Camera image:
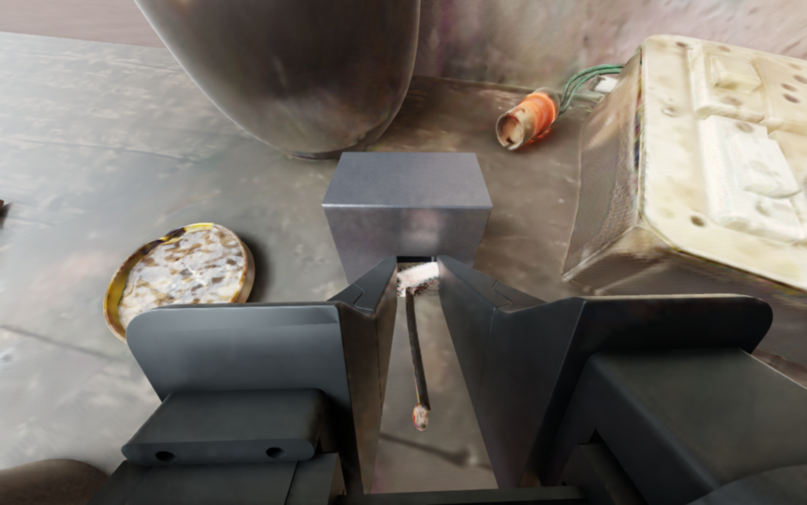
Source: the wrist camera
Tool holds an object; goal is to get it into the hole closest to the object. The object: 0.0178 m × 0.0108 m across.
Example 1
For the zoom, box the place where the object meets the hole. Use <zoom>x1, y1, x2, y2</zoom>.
<zoom>290, 150, 580, 440</zoom>
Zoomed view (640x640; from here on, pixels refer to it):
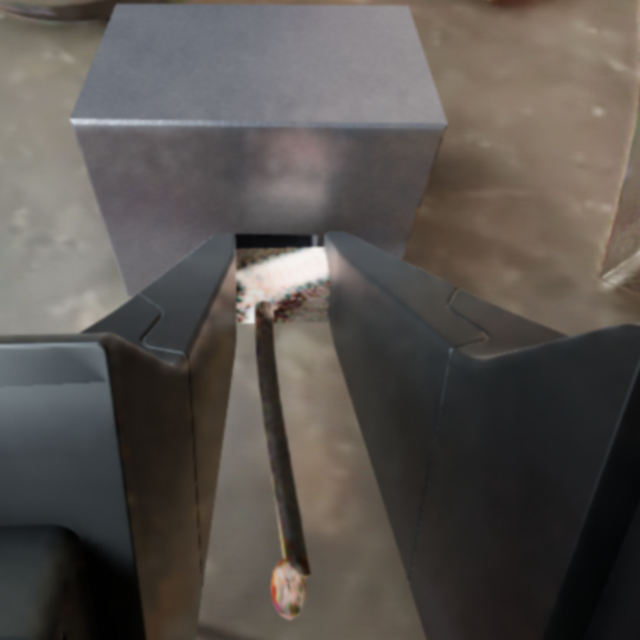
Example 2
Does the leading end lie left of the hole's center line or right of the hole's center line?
right
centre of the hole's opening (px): (273, 251)
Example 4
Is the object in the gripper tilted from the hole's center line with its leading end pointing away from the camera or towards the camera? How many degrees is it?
4 degrees away
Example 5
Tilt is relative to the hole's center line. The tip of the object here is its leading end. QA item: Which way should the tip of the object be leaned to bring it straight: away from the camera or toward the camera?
The tip should be leaned 4° toward the camera.
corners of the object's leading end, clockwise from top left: (234, 247), (326, 246), (324, 282), (238, 283)
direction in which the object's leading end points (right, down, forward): [0.02, -0.70, 0.72]
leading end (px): (280, 265)
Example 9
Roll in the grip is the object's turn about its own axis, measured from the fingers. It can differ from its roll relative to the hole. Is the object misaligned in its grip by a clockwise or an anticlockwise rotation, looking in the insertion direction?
Anticlockwise
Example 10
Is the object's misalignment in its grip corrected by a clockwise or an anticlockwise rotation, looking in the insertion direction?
Clockwise
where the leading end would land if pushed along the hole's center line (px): (280, 232)
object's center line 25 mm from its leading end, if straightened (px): (281, 383)
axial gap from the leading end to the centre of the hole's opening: 9 mm
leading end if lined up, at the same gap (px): (273, 283)
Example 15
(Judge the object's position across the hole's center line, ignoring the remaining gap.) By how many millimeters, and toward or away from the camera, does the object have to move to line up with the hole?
6 mm away from the camera.
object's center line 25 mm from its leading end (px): (283, 377)
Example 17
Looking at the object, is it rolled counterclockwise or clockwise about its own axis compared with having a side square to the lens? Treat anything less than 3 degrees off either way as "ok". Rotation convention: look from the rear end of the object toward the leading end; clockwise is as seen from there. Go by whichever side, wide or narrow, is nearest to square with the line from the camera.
ok
